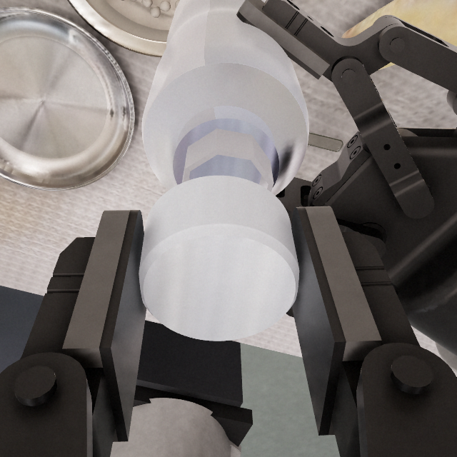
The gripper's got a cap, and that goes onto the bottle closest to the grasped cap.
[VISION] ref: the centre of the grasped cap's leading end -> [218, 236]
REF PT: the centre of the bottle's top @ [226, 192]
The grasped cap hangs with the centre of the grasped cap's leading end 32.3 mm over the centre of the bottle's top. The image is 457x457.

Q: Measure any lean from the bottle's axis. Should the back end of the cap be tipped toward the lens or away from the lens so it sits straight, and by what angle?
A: Toward the lens, 4°
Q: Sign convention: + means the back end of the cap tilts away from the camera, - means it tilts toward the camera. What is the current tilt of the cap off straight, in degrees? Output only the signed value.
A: +4
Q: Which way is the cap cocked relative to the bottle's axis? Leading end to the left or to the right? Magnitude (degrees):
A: Left, 1 degree
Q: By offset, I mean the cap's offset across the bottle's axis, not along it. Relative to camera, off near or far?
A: Near
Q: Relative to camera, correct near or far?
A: Far
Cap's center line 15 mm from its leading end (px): [219, 286]
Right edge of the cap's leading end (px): [291, 234]
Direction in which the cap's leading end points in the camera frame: [-0.03, -0.64, 0.77]
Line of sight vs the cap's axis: 40 degrees
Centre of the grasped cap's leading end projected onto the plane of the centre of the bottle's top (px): [218, 163]
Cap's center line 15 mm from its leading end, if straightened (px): [218, 282]
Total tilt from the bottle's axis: 4 degrees
